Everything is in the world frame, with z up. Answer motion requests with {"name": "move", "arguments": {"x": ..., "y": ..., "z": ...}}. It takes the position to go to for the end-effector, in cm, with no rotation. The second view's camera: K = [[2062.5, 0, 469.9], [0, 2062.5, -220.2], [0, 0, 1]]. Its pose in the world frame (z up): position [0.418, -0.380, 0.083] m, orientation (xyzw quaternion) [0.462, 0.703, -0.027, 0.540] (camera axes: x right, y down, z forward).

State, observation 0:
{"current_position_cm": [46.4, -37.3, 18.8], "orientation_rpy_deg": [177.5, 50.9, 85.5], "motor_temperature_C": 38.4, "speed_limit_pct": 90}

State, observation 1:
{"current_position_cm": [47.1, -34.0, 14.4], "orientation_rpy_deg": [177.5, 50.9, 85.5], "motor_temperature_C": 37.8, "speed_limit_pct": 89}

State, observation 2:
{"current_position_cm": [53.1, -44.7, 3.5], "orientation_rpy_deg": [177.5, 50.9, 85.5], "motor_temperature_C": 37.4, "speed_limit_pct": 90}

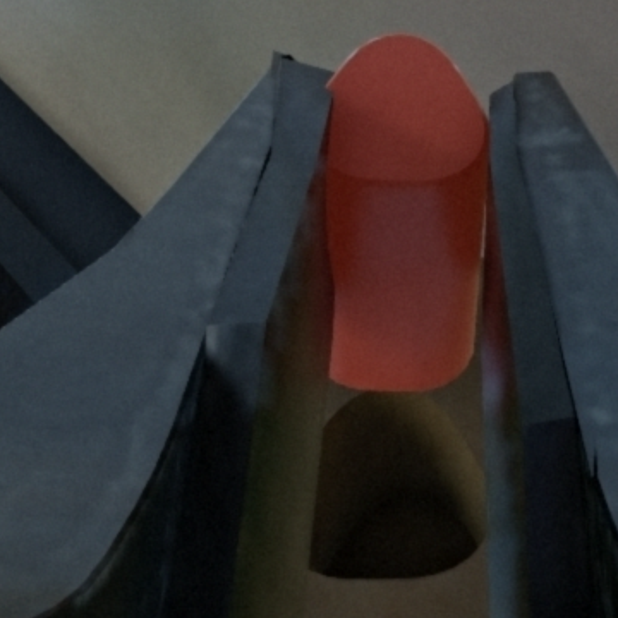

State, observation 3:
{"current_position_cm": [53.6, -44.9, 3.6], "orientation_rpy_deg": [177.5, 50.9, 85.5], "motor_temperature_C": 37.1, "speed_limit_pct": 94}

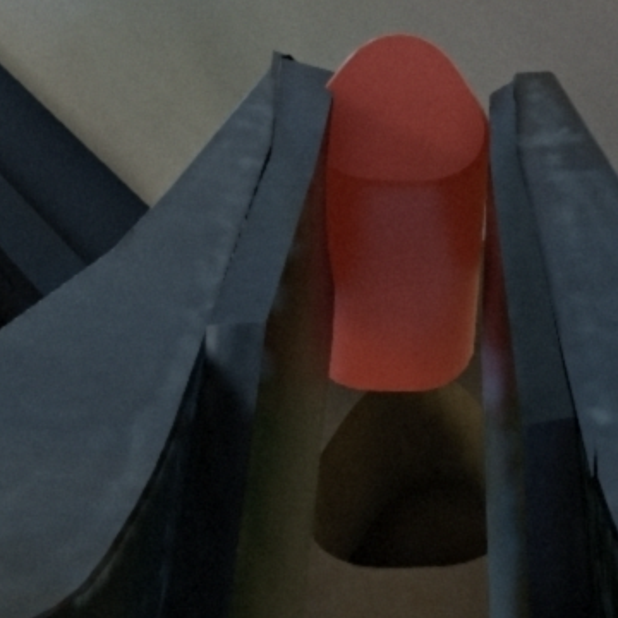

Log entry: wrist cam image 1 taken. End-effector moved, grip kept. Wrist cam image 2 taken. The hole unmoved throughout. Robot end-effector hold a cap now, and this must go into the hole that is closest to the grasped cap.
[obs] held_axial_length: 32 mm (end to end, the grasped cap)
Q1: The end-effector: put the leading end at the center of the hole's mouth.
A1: {"name": "move", "arguments": {"x": 55.2, "y": -44.4, "z": 3.8}}
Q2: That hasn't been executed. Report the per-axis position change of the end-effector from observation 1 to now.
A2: [6.5, -10.9, -10.8]
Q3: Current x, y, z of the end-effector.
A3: [53.6, -44.9, 3.6]
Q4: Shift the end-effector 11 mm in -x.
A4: {"name": "move", "arguments": {"x": 52.5, "y": -44.9, "z": 3.6}}
